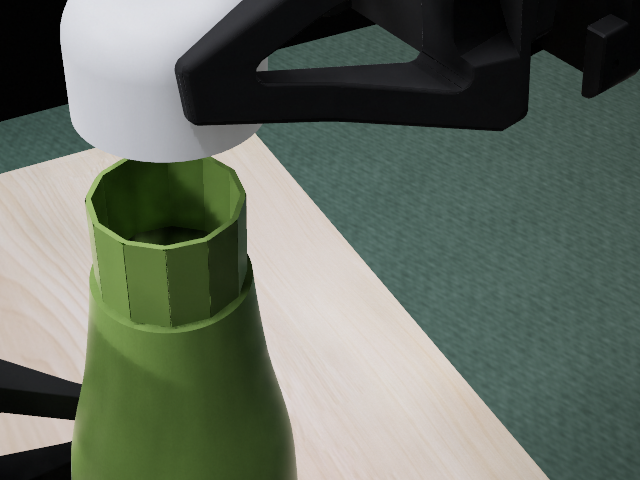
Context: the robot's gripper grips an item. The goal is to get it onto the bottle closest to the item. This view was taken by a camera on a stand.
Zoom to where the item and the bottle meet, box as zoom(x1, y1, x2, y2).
zoom(0, 0, 370, 370)
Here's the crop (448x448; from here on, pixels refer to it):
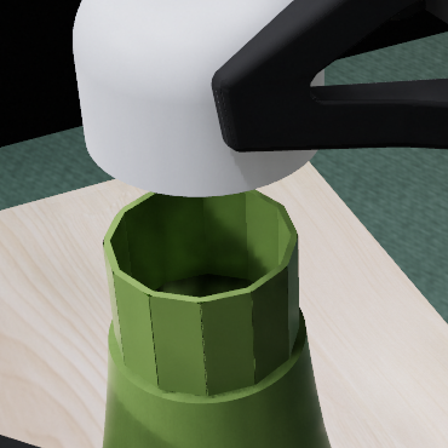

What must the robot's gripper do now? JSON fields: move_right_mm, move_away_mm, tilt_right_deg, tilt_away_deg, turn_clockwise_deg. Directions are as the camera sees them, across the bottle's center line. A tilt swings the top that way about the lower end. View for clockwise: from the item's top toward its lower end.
{"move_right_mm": -2.0, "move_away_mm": -1.0, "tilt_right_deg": 1, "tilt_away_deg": -3, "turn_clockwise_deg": 0}
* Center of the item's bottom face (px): (205, 130)
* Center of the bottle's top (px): (201, 237)
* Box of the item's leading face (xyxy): [85, 71, 324, 196]
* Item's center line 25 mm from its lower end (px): (197, 4)
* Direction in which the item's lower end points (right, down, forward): [-0.02, 0.78, 0.62]
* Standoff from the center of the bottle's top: 24.2 mm
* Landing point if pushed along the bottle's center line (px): (211, 233)
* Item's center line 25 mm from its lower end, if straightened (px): (199, 8)
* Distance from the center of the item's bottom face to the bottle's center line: 2.3 mm
